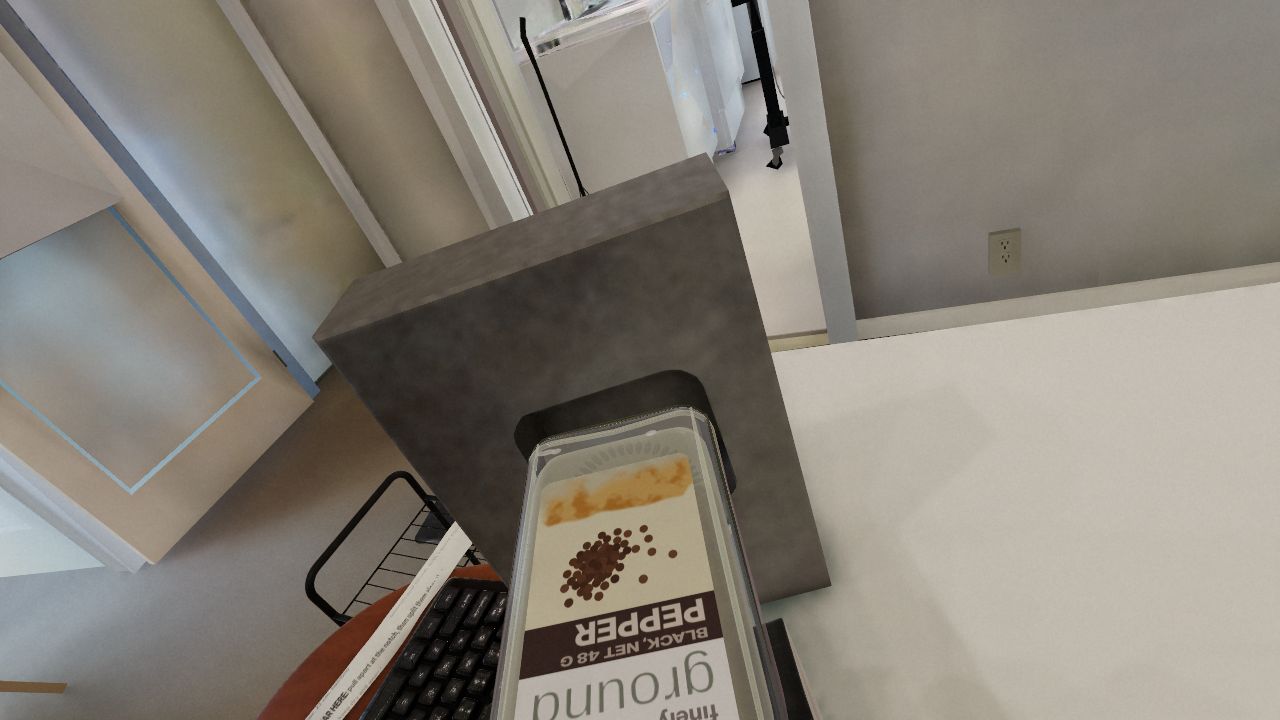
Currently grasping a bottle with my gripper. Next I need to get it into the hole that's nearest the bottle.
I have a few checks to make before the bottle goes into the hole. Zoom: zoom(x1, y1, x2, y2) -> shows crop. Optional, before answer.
zoom(390, 200, 910, 720)
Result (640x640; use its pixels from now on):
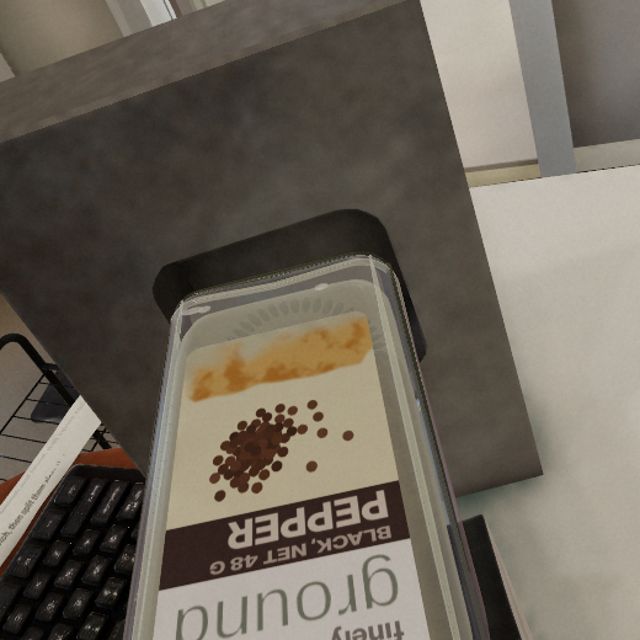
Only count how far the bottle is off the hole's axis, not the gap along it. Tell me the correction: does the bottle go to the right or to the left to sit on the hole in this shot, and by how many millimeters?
To the left, 0.9 millimeters
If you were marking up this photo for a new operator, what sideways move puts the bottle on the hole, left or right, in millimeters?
Left, 0.9 mm
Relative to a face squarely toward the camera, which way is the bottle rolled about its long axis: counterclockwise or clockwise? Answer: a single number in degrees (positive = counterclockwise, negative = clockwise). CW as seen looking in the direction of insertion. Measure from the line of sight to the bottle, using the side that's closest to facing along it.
11.2
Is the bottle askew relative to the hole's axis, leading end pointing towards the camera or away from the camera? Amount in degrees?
3.3 deg away
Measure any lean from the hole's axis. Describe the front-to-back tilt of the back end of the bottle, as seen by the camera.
Leaning toward the camera
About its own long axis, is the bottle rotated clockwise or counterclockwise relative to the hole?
clockwise
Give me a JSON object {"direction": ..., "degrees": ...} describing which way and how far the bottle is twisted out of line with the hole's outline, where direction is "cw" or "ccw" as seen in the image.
{"direction": "cw", "degrees": 4.7}
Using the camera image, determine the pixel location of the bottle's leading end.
[302, 349]
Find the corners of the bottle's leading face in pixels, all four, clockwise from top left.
[163, 293], [386, 238], [425, 399], [231, 443]
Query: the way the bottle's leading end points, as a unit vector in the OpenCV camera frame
[-0.06, -0.51, 0.86]
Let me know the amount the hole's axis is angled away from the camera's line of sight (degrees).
43.6
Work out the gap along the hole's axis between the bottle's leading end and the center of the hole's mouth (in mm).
7.6
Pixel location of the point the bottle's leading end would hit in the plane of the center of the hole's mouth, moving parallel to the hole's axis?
[300, 322]
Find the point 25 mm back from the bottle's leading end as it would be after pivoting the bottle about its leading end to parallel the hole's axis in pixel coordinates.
[311, 458]
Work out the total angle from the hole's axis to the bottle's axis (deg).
3.3
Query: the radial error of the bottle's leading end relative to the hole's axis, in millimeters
0.9
